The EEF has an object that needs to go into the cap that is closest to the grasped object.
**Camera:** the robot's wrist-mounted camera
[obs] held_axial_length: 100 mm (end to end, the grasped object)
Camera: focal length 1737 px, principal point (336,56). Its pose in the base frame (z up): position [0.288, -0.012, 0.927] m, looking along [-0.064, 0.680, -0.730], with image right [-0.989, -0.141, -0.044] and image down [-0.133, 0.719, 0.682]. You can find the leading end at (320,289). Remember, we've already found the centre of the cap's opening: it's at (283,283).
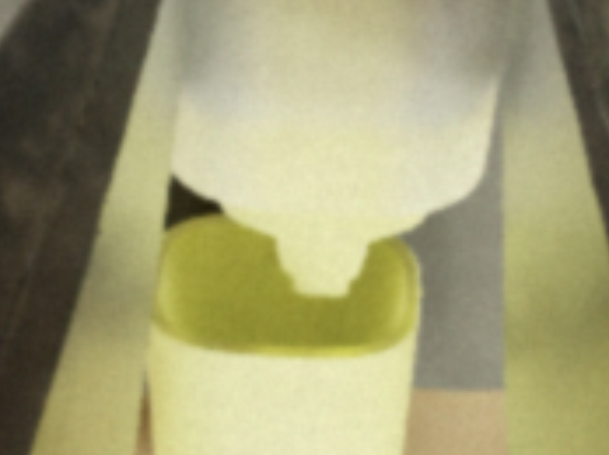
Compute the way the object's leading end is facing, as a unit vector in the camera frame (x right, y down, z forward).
[-0.03, 0.63, 0.78]

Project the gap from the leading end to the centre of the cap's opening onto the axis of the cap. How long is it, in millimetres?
2.3 mm

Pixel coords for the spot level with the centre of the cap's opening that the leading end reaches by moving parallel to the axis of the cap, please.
(319,306)

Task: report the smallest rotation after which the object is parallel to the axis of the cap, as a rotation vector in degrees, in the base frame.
[8, 1, 0]

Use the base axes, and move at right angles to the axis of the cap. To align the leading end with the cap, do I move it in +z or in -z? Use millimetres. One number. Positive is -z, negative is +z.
2.3

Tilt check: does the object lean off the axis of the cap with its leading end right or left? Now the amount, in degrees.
0°

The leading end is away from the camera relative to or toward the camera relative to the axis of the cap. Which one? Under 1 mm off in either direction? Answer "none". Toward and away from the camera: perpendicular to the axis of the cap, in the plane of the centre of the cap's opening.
Toward

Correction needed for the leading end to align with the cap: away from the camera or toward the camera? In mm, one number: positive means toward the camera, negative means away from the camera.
-2.4

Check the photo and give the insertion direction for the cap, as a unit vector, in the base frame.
[-0.10, 0.99, 0.00]

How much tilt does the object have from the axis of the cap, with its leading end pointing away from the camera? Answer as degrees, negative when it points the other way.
8

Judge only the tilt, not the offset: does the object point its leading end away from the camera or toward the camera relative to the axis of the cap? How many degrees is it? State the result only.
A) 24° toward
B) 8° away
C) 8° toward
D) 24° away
B

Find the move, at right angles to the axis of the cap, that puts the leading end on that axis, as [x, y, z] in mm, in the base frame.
[3.3, 0.3, -2.3]
